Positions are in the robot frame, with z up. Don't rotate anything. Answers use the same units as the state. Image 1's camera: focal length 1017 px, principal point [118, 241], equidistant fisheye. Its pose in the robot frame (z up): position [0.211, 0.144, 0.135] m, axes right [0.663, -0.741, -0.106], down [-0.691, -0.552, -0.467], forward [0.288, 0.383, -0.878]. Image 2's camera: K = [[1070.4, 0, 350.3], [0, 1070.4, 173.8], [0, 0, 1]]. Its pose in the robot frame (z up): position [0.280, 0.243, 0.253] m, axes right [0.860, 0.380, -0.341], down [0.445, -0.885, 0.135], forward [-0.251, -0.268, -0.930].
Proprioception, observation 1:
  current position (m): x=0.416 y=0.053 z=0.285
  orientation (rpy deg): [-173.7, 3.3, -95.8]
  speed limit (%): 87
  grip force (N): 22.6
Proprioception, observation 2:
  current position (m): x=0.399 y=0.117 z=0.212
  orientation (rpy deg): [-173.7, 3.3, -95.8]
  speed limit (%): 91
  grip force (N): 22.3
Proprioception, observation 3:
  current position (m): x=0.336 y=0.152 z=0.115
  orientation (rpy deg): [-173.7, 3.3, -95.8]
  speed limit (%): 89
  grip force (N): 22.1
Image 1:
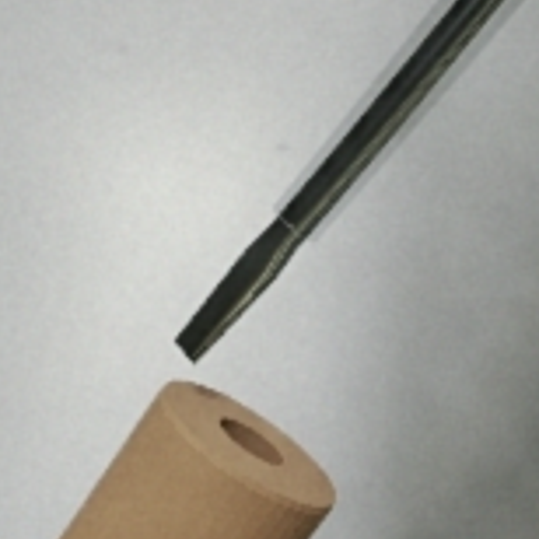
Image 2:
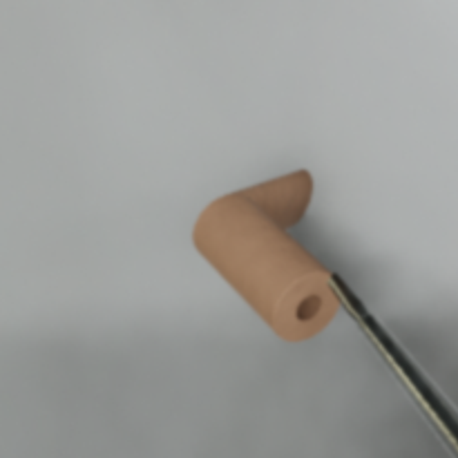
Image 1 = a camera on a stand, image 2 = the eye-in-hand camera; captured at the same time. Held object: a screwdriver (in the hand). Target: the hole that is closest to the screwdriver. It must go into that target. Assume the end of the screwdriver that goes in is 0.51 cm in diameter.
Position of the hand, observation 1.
x=0.416 y=0.053 z=0.285
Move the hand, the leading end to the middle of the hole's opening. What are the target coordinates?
x=0.334 y=0.143 z=0.114
